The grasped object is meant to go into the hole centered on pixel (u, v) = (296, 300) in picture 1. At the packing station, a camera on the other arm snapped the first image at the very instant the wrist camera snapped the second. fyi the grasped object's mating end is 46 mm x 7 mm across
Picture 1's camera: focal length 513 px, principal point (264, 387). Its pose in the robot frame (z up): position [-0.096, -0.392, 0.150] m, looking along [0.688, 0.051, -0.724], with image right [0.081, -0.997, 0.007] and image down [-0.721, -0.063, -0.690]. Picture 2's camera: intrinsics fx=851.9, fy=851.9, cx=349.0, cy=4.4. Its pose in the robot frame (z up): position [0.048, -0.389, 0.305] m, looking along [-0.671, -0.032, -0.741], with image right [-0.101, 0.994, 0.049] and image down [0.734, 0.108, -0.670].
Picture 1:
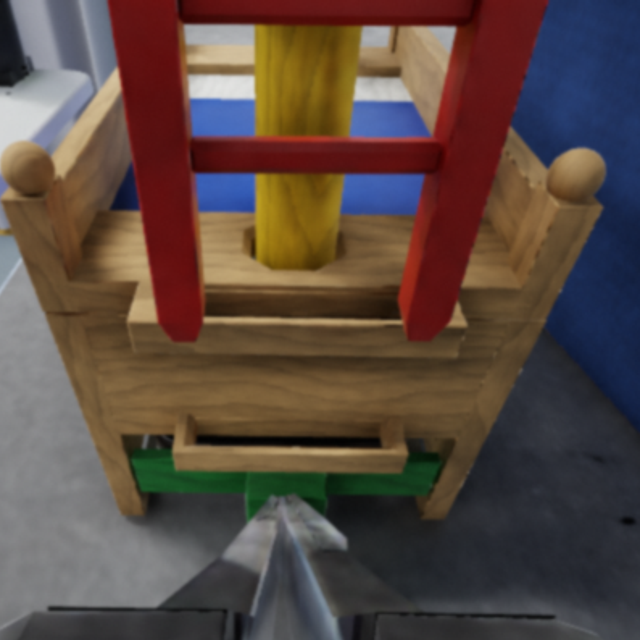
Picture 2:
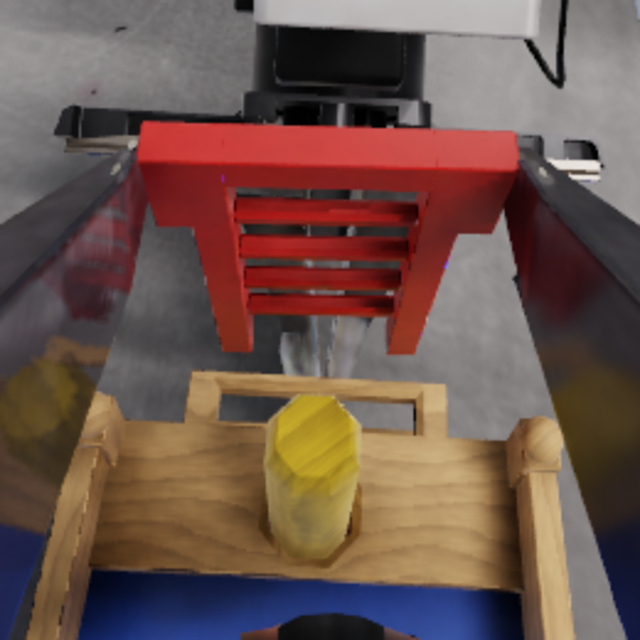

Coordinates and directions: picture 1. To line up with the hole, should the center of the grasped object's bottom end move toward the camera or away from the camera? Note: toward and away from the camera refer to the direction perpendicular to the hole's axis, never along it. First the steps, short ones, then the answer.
Picture 1: lower end at (301, 336), hole at (296, 300)
Picture 2: lower end at (318, 344), hole at (317, 407)
Let g be the gap along the axis, d the offset away from picture 1's camera, and s the offset to the right in picture 1
s ≈ 1.5 mm
In picture 1 it looks -5.9 mm out along the axis: 0.8 g + 0.6 d - 0.01 s = -5.9
In picture 2 it looks 13.9 mm out along the axis: 0.29 g - 0.95 d + 0.06 s = 13.9
Solving: g = 2.9 mm, d = -13.7 mm
=> Away
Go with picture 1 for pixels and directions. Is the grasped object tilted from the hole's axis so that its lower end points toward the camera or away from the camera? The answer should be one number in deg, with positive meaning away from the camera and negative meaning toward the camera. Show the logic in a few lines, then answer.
Lower end at (301, 336)
30 mm back along its center line: (315, 147)
If it were straight, that would be at (315, 153)
The difference has a component of 6.9 px away from the camera
At about 3.18 px/mm, that's 6.9 / 3.18 = 2.2 mm
Its top leans asin(2.2 / 30) = 4° that way, so its lower end points toward the camera
=> -4
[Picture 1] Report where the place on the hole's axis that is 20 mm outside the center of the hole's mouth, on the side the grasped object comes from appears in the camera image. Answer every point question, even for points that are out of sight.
(302, 199)
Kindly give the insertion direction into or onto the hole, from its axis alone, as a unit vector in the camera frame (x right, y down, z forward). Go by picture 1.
[-0.01, 0.69, 0.72]
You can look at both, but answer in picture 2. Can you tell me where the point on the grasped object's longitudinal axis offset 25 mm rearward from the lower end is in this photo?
(320, 311)
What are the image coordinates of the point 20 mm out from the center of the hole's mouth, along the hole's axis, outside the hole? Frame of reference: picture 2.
(318, 378)
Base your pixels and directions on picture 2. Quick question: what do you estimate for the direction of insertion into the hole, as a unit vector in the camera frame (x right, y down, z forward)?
[-0.05, 0.67, 0.74]
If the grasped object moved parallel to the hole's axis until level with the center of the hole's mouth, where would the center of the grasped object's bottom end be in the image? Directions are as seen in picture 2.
(318, 349)
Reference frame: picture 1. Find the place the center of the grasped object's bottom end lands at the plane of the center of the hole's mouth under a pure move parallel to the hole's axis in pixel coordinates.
(300, 348)
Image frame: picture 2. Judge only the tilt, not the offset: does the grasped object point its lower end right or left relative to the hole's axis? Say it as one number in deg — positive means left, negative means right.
0
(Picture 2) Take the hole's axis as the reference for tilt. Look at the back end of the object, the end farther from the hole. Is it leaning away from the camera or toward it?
Toward it
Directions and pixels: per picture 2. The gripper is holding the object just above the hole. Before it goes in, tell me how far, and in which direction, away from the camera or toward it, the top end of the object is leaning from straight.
4 degrees, toward the camera
